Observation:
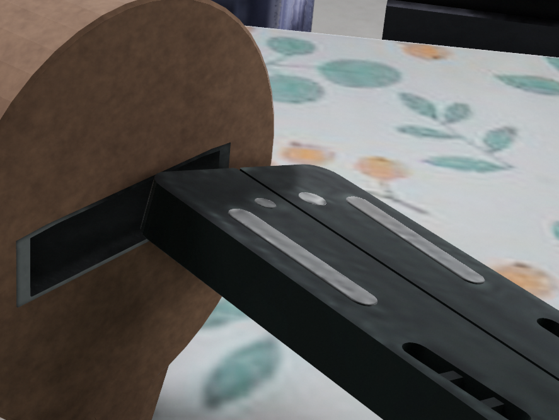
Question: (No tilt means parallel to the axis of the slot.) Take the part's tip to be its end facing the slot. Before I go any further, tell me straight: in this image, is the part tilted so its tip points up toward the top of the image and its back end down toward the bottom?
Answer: Yes

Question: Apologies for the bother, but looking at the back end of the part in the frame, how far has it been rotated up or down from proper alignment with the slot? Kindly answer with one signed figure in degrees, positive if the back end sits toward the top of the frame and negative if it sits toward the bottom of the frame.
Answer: -7°

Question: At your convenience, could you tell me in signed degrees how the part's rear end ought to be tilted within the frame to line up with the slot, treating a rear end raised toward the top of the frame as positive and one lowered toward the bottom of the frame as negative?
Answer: +7°

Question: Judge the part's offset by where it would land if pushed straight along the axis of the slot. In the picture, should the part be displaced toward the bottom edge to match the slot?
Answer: Yes

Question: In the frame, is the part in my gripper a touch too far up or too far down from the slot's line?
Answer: up

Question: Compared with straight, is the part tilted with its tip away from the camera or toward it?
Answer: It's tilted with its tip away from the camera.

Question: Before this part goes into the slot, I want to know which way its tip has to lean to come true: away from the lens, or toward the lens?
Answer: Toward the lens

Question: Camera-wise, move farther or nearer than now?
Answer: Nearer

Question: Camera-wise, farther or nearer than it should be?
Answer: Farther

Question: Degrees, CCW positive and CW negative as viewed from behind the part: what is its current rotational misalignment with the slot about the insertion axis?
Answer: -13°

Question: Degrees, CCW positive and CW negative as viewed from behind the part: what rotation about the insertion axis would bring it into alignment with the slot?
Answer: 13°
